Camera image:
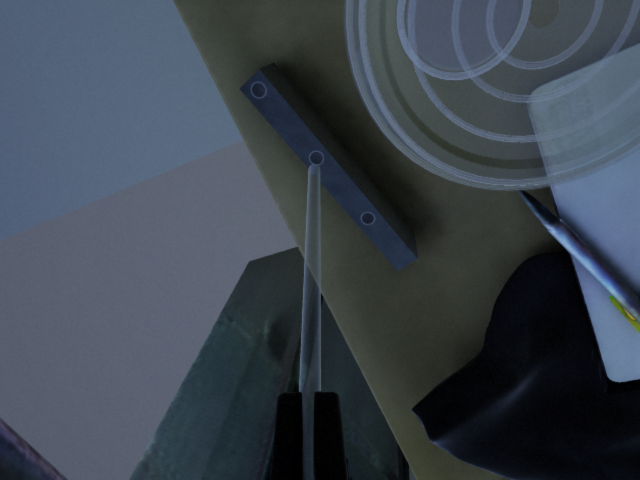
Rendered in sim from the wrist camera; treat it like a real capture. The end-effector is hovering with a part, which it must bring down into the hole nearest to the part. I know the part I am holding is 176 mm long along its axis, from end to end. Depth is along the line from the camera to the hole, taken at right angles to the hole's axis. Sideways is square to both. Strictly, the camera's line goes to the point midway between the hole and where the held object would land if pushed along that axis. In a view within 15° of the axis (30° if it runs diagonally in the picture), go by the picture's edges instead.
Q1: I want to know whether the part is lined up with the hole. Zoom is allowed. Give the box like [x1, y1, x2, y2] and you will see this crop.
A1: [260, 120, 360, 220]
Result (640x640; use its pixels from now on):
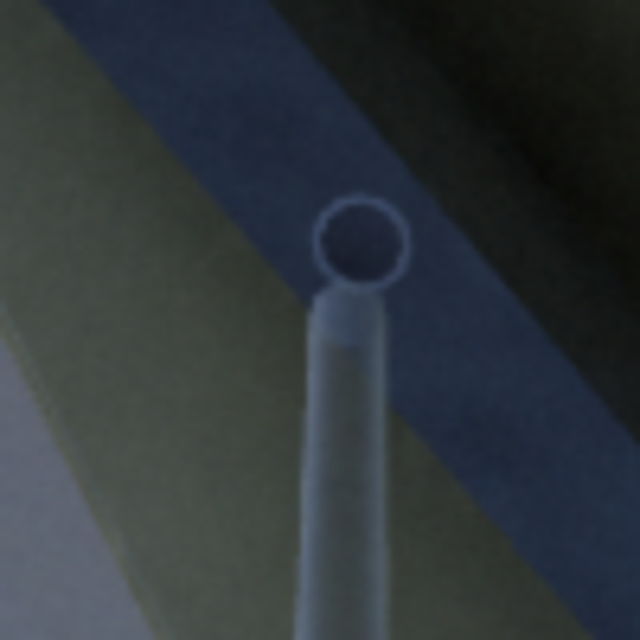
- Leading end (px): (348, 314)
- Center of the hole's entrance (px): (361, 244)
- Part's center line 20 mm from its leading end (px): (345, 445)
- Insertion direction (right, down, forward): [0.13, -0.48, 0.87]
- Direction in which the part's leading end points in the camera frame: [0.00, -0.62, 0.78]
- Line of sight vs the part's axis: 29 deg
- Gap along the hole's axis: 0.004 m
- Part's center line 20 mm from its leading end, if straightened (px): (309, 404)
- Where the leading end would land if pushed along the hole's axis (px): (354, 298)
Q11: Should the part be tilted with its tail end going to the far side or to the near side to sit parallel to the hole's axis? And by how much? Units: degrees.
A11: Near side, 6 deg
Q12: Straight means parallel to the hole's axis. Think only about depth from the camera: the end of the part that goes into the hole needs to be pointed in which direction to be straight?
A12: Away from the camera
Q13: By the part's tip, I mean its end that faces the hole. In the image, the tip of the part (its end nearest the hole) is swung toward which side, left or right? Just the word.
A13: left
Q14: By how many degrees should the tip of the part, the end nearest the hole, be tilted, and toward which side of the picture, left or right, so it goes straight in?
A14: 11° to the right
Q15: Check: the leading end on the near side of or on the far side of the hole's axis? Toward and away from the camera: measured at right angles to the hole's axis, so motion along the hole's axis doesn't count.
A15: Far side
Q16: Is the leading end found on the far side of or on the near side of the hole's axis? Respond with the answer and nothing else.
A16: Far side
